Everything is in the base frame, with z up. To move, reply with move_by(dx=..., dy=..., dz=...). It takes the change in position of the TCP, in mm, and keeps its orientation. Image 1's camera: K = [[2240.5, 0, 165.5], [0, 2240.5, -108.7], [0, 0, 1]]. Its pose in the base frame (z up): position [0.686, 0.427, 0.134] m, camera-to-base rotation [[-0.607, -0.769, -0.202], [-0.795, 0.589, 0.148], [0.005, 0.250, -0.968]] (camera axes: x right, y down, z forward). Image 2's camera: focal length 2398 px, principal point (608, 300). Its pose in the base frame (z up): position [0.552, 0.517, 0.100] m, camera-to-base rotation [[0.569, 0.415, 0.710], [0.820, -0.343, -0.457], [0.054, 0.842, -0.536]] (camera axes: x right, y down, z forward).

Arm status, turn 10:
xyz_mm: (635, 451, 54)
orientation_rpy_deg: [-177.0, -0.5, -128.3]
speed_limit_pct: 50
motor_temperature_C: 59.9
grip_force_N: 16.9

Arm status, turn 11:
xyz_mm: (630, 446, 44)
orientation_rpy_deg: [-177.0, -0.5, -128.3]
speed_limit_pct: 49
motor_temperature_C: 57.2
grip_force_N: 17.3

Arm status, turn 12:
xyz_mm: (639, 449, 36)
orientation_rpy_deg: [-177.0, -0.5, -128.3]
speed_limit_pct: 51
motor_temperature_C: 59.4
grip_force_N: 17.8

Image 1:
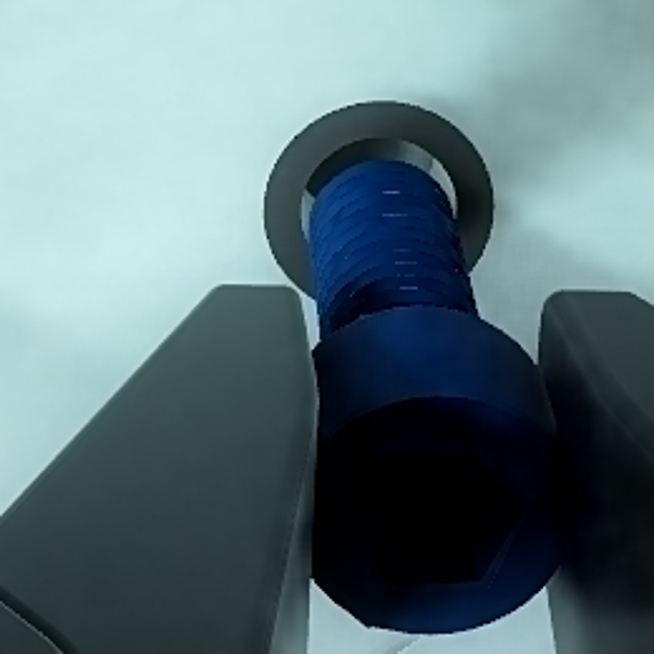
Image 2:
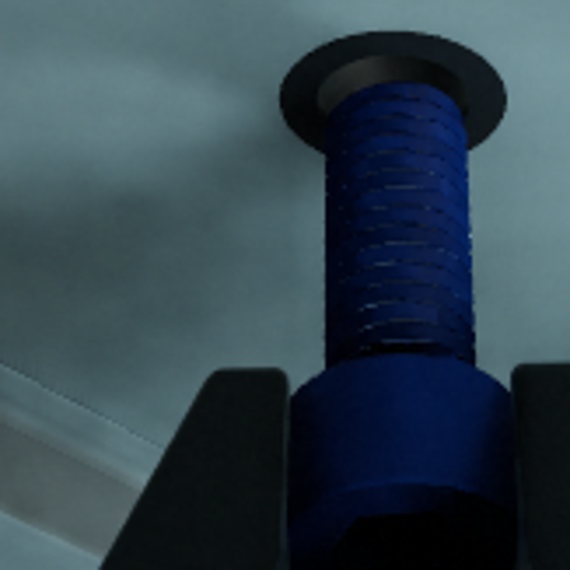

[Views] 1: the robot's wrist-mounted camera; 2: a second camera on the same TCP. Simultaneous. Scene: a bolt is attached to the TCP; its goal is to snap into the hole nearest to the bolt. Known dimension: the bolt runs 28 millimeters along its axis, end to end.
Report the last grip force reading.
17.8 N

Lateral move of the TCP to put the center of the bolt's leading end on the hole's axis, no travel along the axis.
move_by(dx=0, dy=0, dz=0)

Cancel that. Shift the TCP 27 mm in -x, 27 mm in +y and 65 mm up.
move_by(dx=-27, dy=27, dz=65)
